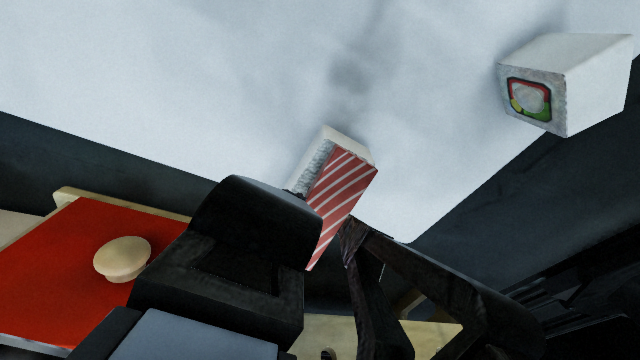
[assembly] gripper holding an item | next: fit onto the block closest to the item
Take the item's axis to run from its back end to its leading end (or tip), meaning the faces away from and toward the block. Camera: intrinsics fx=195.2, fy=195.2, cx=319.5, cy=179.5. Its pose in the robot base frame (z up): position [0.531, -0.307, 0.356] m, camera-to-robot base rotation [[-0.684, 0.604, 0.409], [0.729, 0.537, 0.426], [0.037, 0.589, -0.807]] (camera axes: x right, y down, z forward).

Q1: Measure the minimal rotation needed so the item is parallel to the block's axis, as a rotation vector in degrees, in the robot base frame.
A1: [-11, 12, 0]
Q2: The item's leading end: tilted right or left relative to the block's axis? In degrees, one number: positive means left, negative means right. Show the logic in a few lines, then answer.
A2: Leading end at (321, 207)
10 mm back along its center line: (322, 216)
If it were straight, that would be at (322, 220)
The difference has a component of 0.3 px right
At about 1.78 px/mm, that's 0.3 / 1.78 = 0.2 mm
Its back end leans asin(0.2 / 10) = 1° that way, so its leading end points left
Final answer: 1
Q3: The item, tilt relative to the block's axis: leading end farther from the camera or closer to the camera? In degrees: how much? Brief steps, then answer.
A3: Leading end at (321, 207)
10 mm back along its center line: (322, 216)
If it were straight, that would be at (322, 220)
The difference has a component of 3.4 px closer to the camera
At about 1.23 px/mm, that's 3.4 / 1.23 = 2.8 mm
Its back end leans asin(2.8 / 10) = 16° that way, so its leading end points farther from the camera
Final answer: Farther, 16°
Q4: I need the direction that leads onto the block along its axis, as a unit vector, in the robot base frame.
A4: [0.00, 0.00, -1.00]
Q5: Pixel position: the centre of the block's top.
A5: (320, 194)
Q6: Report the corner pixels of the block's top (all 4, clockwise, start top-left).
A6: (323, 136), (377, 165), (318, 233), (272, 217)
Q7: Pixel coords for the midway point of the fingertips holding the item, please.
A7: (320, 209)
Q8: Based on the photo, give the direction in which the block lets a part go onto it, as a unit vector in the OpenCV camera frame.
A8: [-0.04, -0.59, 0.81]
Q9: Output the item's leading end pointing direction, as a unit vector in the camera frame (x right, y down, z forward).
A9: [-0.04, -0.34, 0.94]
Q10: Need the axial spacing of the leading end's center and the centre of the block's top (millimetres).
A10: 12.5 mm
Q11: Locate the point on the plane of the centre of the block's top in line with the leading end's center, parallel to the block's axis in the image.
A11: (320, 194)
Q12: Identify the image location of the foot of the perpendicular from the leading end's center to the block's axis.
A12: (321, 207)
